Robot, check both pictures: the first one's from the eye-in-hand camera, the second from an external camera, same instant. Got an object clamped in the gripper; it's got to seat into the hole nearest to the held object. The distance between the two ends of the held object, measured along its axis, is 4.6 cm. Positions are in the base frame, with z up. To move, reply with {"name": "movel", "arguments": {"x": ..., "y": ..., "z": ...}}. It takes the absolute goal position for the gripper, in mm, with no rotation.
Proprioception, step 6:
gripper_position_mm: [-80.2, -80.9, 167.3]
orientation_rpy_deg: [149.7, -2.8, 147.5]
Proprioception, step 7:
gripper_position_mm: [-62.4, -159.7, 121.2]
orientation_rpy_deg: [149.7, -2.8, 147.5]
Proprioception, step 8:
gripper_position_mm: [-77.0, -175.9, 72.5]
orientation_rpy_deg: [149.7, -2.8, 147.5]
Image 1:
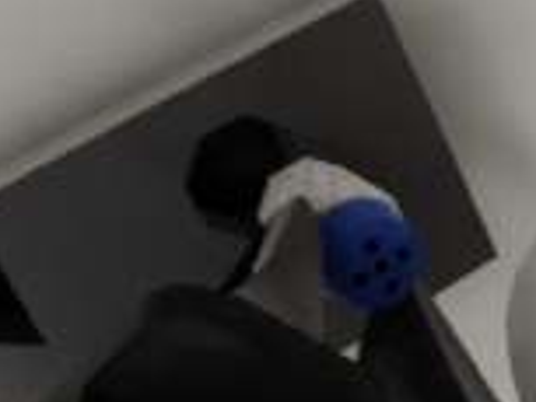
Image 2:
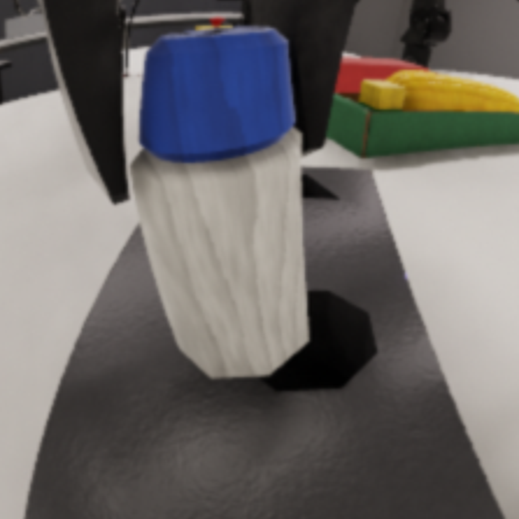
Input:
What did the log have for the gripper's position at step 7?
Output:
[-62.4, -159.7, 121.2]
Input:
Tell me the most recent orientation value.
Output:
[149.7, -2.8, 147.5]
